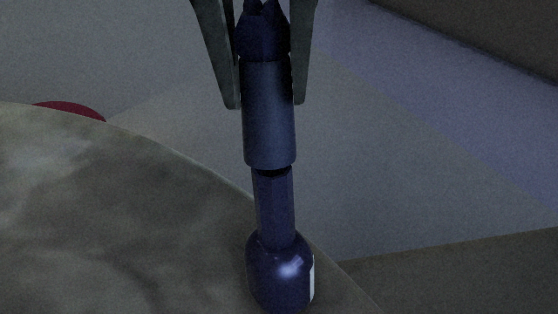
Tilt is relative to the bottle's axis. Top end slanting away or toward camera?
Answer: away
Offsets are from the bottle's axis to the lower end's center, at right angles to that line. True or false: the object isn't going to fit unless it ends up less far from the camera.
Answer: True
